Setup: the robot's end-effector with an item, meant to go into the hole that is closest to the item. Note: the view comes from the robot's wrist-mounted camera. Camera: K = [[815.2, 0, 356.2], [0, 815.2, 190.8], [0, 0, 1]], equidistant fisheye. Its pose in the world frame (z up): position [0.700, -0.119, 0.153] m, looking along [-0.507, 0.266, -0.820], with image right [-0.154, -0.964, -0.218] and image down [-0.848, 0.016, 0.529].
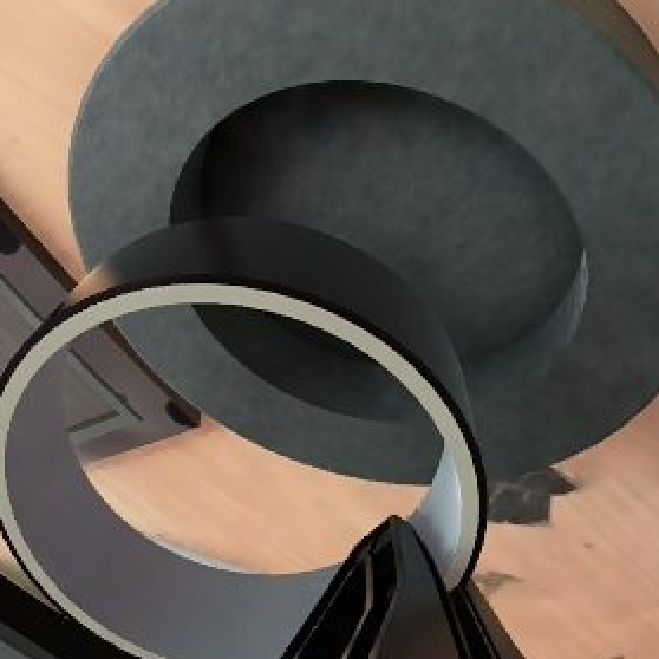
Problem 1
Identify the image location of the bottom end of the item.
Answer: (248, 426)
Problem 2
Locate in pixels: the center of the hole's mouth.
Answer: (369, 278)
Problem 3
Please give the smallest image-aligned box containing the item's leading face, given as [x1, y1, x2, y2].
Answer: [42, 217, 468, 588]
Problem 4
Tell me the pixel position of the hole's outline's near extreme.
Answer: (443, 98)
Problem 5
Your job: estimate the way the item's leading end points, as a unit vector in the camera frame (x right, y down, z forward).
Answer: [0.02, -0.24, 0.97]
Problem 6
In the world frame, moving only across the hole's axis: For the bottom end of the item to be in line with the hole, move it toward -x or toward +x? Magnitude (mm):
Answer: 16.1 mm +x
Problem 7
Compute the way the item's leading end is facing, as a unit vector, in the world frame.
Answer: [-0.29, 0.24, -0.93]
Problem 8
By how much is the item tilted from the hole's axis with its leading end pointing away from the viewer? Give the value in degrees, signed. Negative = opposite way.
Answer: 21
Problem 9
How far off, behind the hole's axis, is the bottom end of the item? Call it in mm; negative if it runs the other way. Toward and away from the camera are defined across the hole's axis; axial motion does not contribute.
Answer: 23.5
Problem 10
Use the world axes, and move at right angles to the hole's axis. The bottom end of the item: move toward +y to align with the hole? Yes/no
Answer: no
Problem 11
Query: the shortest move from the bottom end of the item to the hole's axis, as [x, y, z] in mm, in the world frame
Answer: [16.1, -20.7, 0.0]
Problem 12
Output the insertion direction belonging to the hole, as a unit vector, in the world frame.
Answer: [0.00, 0.00, -1.00]
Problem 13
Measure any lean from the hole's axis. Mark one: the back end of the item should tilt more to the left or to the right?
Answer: left
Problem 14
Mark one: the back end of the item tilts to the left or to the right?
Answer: right
